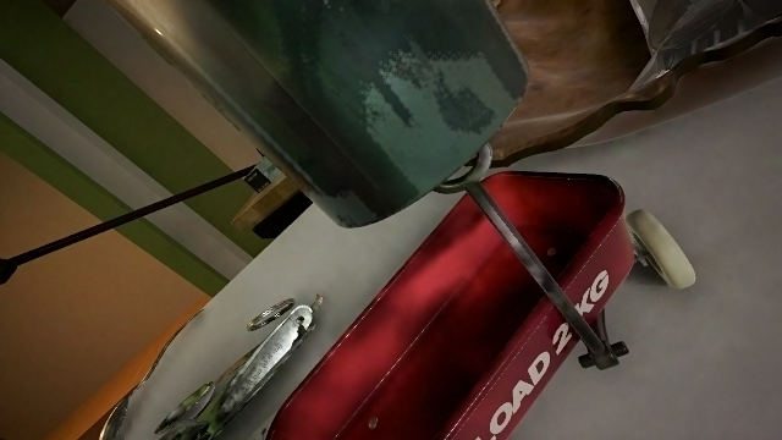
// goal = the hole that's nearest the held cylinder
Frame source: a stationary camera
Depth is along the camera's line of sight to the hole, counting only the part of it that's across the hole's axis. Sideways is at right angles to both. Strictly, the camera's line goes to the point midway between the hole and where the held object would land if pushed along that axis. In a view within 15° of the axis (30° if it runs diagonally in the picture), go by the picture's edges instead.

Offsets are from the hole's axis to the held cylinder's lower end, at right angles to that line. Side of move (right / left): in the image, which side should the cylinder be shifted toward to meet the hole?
Left
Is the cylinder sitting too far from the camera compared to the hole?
No
